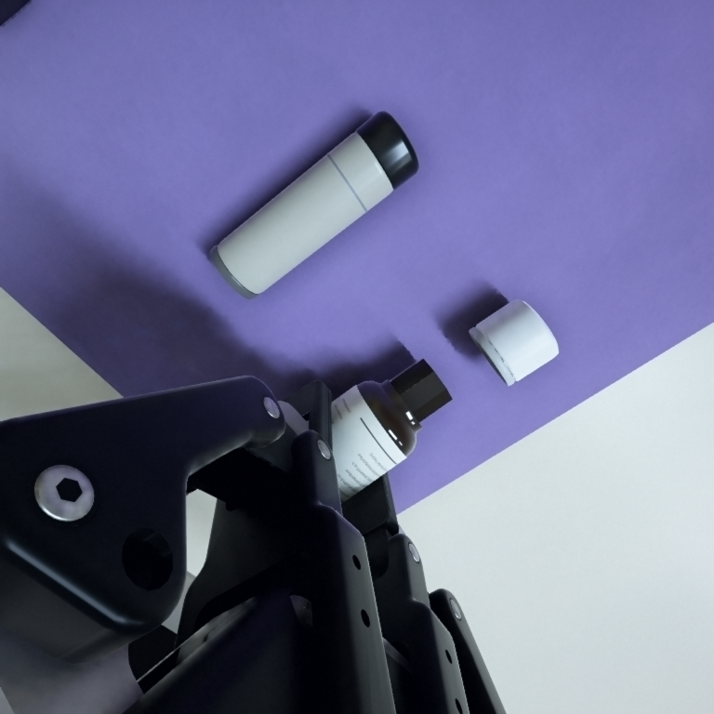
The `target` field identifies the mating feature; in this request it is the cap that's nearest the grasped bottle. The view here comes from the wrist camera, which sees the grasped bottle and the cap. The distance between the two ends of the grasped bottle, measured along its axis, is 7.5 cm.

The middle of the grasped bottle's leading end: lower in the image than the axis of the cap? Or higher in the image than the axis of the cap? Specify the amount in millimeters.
3.7 mm higher
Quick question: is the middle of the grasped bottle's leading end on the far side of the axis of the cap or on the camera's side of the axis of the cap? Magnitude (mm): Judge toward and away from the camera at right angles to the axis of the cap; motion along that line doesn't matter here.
Unclear from this view: probably between 7.0 mm to the camera's side and 16.0 mm to the far side. A closer look or another angle would help.
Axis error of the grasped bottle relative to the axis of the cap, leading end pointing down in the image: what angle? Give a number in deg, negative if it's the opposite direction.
-2
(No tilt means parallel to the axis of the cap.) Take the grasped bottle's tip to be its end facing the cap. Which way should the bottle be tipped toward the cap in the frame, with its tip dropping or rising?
dropping
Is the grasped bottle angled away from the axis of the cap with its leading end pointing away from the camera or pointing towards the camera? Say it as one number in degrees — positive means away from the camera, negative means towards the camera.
+9
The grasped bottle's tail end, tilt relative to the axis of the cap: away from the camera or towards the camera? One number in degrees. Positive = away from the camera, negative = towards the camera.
-9
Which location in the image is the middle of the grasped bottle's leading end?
[436, 378]
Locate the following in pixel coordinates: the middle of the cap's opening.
[488, 358]
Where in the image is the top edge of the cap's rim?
[470, 333]
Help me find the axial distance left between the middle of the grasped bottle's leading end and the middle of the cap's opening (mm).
16.7
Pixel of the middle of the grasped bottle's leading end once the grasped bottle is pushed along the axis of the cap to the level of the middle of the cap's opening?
[481, 348]
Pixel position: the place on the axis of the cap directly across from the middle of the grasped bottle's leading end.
[443, 387]
